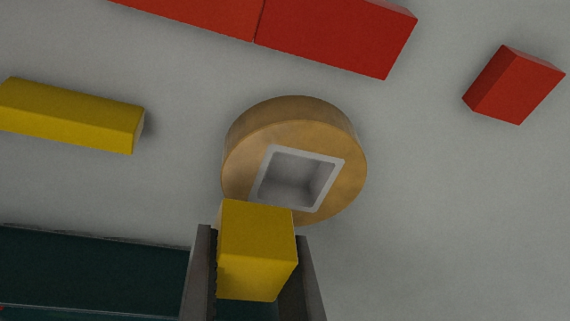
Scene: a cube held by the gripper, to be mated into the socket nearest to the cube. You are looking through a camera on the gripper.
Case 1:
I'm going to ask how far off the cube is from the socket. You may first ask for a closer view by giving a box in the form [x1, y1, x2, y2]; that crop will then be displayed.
[90, 0, 390, 300]
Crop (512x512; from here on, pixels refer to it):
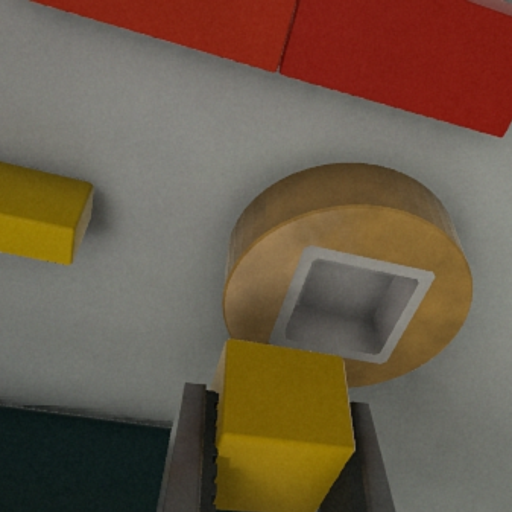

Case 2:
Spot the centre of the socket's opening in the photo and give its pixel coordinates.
(349, 310)

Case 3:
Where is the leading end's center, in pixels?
(270, 383)

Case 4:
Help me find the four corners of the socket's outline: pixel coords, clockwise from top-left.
(314, 257), (420, 280), (378, 355), (281, 338)

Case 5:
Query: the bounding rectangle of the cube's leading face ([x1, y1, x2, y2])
[201, 334, 344, 424]

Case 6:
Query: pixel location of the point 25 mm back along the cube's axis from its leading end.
(272, 474)

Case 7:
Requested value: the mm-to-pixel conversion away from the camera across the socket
2.5

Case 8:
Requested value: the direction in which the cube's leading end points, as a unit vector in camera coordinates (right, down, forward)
[-0.09, -0.66, 0.74]

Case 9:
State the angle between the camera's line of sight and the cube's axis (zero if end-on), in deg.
52 degrees

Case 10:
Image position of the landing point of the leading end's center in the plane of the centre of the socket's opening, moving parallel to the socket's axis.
(271, 305)

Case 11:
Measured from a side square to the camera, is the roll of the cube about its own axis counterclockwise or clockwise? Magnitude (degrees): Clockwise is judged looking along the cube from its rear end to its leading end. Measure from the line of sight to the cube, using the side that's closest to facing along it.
clockwise, 16 degrees

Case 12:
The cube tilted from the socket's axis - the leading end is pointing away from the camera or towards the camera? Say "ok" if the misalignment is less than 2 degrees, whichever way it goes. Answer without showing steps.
ok

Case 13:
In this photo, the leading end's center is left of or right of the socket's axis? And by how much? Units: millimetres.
left, 22.4 mm

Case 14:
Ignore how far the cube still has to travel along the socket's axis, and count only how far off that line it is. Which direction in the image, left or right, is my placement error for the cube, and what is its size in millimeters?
Left, 22.4 mm

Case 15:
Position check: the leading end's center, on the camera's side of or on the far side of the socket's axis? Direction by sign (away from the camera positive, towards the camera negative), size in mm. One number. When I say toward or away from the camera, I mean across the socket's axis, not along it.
-4.2

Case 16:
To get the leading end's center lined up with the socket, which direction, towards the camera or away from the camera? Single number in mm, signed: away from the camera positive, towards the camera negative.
4.2
